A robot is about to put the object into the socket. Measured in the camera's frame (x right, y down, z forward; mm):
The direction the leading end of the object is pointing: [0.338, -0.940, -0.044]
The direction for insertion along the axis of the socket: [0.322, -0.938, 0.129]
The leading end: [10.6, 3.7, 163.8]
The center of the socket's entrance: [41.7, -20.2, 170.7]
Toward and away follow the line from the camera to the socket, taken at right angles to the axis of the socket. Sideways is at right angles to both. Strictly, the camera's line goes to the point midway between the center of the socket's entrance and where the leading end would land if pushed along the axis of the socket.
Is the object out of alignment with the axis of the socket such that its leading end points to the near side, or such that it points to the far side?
near side
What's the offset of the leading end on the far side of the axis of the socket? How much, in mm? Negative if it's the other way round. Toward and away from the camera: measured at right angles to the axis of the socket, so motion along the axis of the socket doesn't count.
-5.5
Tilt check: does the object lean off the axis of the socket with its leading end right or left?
right
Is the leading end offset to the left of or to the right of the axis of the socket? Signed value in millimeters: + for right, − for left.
-21.2
